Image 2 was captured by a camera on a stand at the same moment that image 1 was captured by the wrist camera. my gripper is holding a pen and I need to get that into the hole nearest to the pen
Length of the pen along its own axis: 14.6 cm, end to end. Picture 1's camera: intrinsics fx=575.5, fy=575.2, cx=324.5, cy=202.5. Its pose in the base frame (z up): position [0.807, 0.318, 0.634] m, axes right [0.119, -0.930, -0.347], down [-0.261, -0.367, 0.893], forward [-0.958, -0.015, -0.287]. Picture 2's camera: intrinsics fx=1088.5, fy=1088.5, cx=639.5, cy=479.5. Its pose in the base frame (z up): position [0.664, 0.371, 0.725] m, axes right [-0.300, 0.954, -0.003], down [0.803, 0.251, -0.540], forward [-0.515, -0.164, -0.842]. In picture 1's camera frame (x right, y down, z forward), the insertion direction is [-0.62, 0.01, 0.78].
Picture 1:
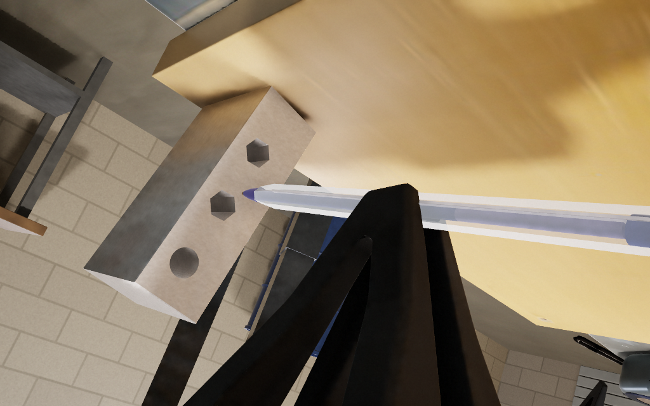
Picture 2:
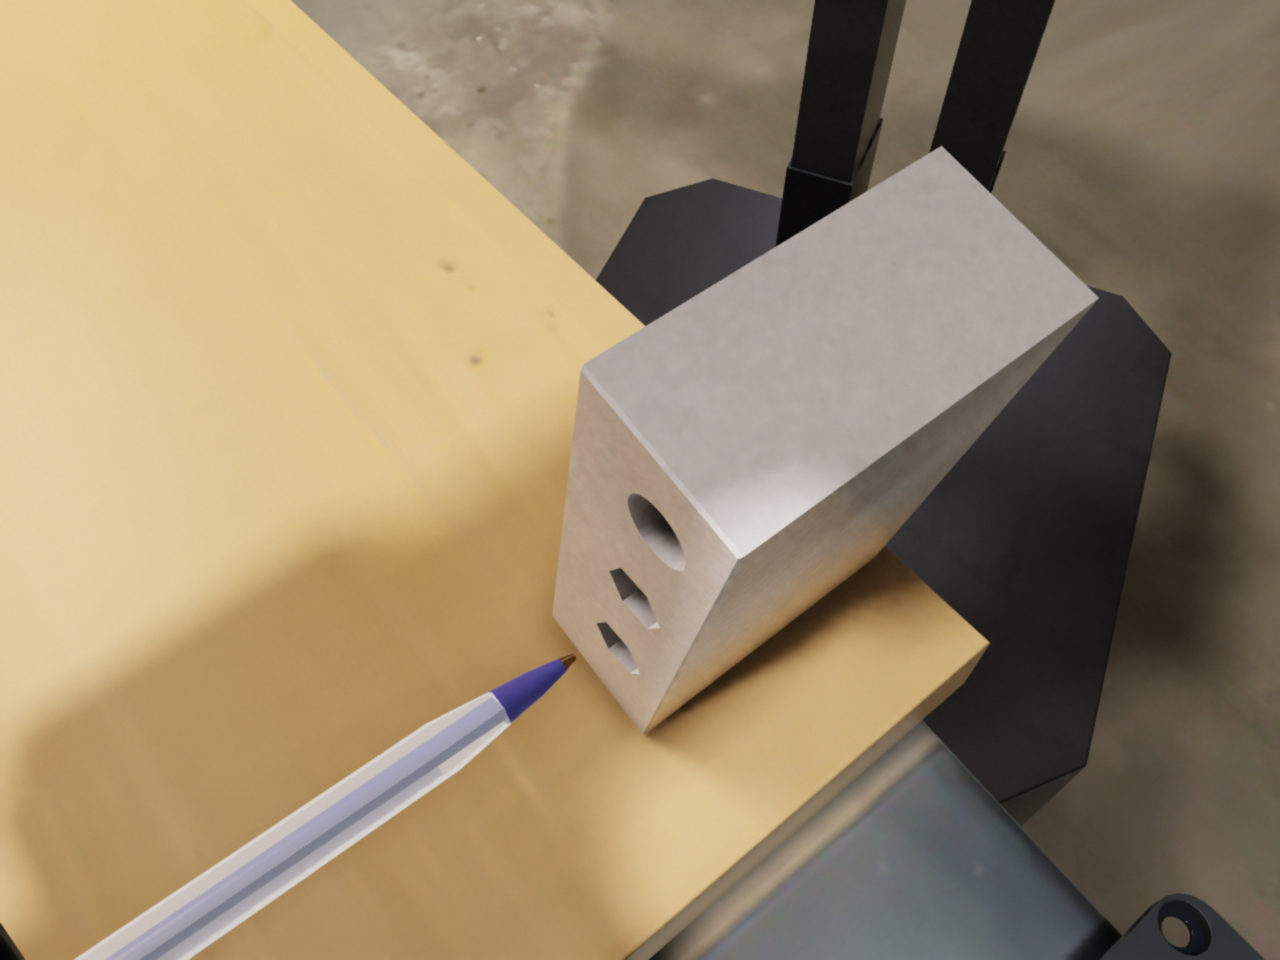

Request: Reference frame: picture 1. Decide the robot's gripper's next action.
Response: Tilt the pen's back end 4° up in the image and 3° away from the camera, pivoting on its leading end. Move the pen 4 mm down in the image and 2 mm toward the camera. Then push it straight in.

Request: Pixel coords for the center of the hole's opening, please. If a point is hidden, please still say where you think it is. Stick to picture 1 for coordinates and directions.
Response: [222, 205]

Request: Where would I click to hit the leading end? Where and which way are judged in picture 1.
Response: [242, 193]

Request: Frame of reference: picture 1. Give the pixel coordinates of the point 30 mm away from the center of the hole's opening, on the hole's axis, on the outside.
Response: [266, 204]

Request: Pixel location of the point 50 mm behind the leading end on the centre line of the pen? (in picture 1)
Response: [324, 201]

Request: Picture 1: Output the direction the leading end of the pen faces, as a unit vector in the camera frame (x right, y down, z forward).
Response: [-0.59, -0.06, 0.81]

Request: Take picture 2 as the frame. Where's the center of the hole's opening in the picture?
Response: [634, 599]

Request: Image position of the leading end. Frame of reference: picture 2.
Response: [575, 655]

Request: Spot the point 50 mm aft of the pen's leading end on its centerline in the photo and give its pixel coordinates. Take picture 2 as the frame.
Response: [249, 878]

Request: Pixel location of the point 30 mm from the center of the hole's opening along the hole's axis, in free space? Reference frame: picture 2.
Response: [455, 726]

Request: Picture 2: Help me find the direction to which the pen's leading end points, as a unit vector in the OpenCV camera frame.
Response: [0.78, -0.48, 0.40]

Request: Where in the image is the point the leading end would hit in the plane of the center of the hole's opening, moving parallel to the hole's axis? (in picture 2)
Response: [634, 613]

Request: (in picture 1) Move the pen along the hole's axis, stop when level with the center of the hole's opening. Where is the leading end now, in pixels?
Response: [228, 193]
